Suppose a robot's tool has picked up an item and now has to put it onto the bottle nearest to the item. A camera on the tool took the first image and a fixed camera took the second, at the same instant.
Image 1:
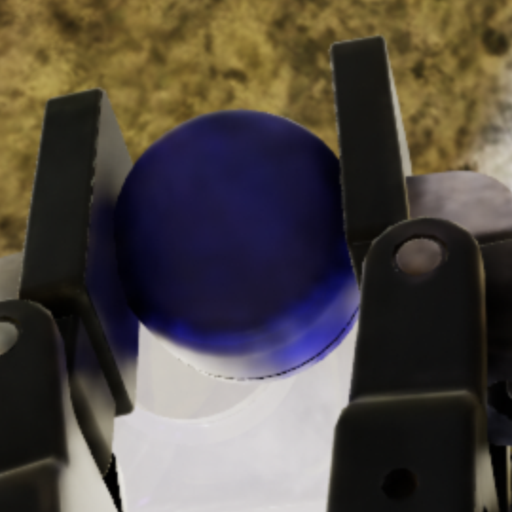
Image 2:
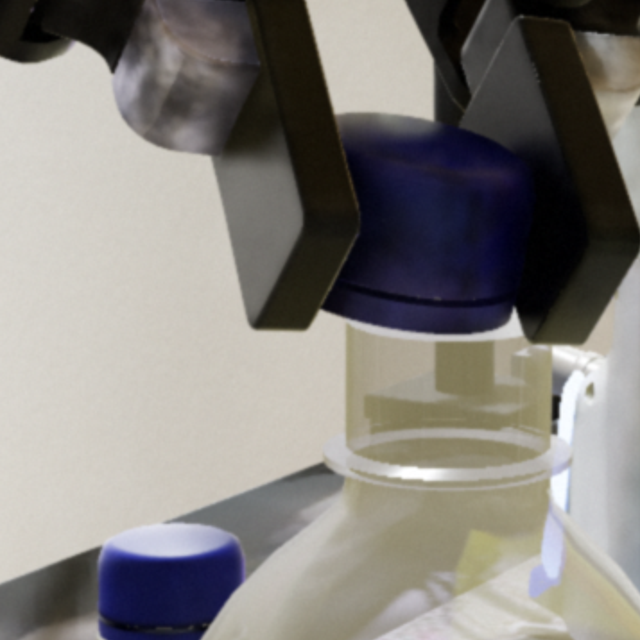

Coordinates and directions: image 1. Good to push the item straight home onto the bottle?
Not yet. Swing the item's top 9 deg right and 7 deg down in the image, pivoting on its lower end. Shift the item 9 mm left and 6 mm down in the image. Then push it straight on.
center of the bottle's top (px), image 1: (188, 316)
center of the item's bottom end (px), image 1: (256, 263)
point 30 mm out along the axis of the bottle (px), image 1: (170, 295)
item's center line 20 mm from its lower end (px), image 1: (226, 222)
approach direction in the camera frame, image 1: [-0.05, 0.28, 0.96]
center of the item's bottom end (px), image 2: (389, 292)
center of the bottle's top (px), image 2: (449, 317)
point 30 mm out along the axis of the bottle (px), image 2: (448, 81)
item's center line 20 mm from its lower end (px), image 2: (419, 137)
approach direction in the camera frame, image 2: [0.00, 0.98, 0.21]
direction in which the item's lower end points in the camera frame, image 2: [-0.19, 0.94, 0.28]
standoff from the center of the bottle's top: 5 mm
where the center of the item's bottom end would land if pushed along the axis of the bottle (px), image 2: (390, 332)
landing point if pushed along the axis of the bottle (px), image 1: (257, 267)
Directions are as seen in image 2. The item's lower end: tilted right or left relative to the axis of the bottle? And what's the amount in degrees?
left, 11 deg
